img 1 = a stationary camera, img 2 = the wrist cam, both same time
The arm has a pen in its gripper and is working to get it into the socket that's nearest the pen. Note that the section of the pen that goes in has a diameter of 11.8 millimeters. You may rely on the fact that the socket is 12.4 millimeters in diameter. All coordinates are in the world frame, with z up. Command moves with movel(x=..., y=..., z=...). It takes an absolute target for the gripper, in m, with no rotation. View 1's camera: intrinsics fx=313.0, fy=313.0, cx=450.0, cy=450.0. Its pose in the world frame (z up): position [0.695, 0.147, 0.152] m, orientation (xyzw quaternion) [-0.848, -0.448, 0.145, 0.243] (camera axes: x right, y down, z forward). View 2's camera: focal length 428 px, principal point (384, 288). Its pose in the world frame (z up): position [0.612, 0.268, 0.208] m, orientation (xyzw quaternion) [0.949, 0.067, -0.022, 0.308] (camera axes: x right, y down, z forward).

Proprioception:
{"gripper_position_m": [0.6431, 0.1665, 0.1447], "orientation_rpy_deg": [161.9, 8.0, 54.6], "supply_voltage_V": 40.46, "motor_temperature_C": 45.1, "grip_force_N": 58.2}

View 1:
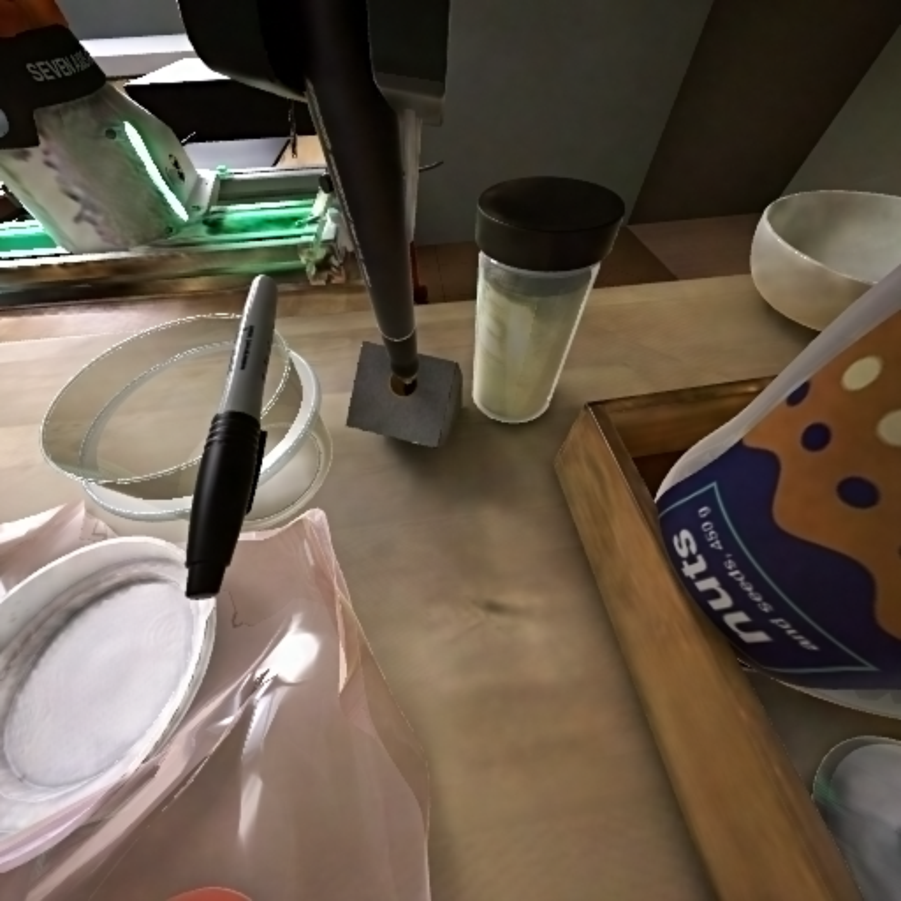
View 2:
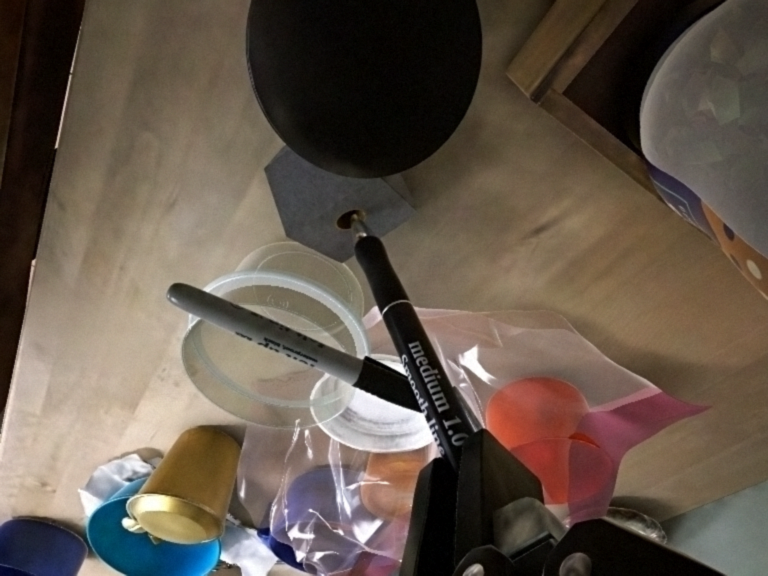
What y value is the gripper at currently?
0.1665
